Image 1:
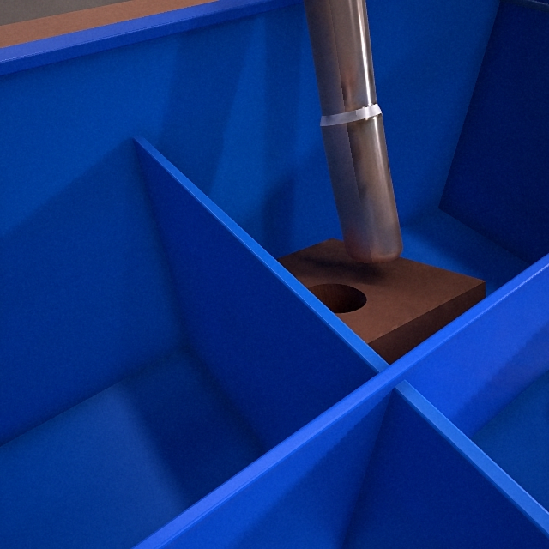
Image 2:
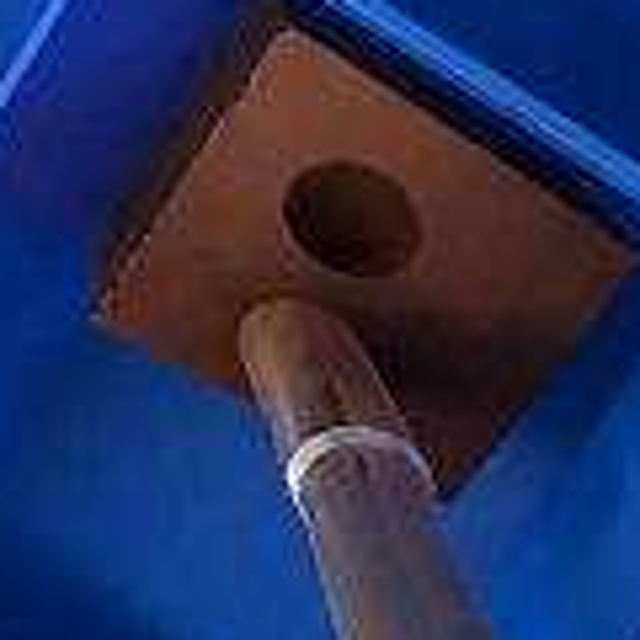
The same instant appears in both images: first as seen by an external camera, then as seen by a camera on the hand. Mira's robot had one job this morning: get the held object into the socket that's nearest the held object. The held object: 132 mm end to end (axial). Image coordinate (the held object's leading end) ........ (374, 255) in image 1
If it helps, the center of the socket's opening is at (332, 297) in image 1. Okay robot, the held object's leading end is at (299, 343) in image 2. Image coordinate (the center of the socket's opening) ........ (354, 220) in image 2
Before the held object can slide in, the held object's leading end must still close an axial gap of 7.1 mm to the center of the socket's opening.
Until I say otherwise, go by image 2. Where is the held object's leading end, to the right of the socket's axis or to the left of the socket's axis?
left

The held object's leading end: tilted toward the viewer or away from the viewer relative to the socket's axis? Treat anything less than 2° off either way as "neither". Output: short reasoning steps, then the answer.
Leading end at (299, 343)
50 mm back along its center line: (364, 506)
If it were straight, that would be at (343, 518)
The difference has a component of 4.3 px toward the viewer
At about 6.44 px/mm, that's 4.3 / 6.44 = 0.7 mm
Its back end leans asin(0.7 / 50) = 1° that way, so its leading end points away from the viewer
So: neither

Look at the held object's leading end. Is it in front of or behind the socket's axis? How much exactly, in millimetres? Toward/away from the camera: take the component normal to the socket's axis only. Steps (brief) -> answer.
Image 2: leading end at (299, 343), socket at (354, 220)
Image 1: leading end at (374, 255), socket at (332, 297)
Let g be the gap along the axis, d the offset away from image 2's camera, and s the offset to the right in image 2
s ≈ -14.5 mm
In image 2 it looks 14.9 mm out along the axis: 0.39 g + 0.92 d + 0.08 s = 14.9
In image 1 it looks 12.2 mm out along the axis: 0.9 g + 0.44 d + 0.03 s = 12.2
Solving: g = 6.9 mm, d = 14.5 mm
So: behind, 14.5 mm

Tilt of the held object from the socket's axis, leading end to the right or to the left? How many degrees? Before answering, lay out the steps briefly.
Leading end at (299, 343)
50 mm back along its center line: (364, 506)
If it were straight, that would be at (343, 518)
The difference has a component of 24.2 px to the right
At about 7.87 px/mm, that's 24.2 / 7.87 = 3.1 mm
Its back end leans asin(3.1 / 50) = 4° that way, so its leading end points to the left
So: left, 4°
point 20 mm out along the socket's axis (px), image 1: (324, 237)
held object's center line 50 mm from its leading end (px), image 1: (349, 97)
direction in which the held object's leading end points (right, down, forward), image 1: [0.23, 0.90, 0.37]
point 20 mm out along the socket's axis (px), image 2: (374, 268)
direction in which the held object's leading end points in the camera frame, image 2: [-0.24, -0.37, 0.90]
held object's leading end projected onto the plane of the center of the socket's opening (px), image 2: (294, 324)
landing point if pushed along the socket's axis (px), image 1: (376, 274)

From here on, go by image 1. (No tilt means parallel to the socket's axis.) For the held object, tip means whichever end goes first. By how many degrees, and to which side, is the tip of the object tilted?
4° to the right
